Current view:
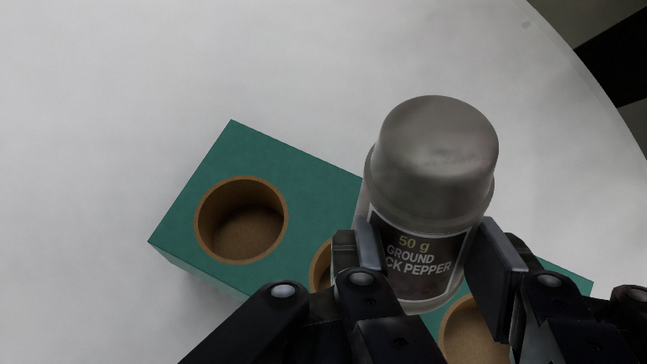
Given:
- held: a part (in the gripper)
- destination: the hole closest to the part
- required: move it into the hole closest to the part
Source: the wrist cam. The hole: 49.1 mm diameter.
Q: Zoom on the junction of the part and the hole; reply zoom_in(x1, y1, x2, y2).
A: zoom_in(240, 44, 560, 364)
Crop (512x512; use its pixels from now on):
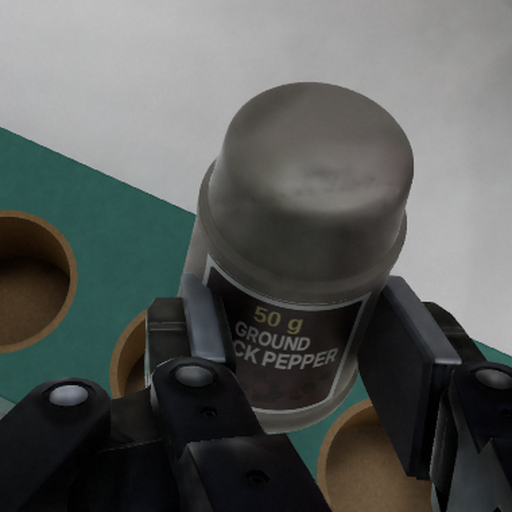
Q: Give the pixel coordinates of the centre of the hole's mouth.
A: [190, 373]
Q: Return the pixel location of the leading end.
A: [261, 343]
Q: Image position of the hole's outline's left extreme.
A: [117, 374]
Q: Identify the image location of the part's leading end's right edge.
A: [357, 345]
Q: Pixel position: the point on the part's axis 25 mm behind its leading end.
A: [279, 284]
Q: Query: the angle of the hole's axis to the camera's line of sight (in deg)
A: 14 deg
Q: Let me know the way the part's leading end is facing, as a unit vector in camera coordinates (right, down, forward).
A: [-0.03, 0.60, 0.80]
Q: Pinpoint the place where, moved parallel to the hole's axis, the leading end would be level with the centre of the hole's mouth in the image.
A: [235, 420]
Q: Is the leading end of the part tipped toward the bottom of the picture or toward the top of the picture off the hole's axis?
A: Down
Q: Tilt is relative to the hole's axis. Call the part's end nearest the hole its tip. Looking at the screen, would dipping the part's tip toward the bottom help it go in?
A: No
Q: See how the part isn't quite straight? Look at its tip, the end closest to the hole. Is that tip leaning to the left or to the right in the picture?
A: Left
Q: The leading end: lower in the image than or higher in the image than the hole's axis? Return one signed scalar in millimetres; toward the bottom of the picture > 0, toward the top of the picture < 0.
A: 15.8
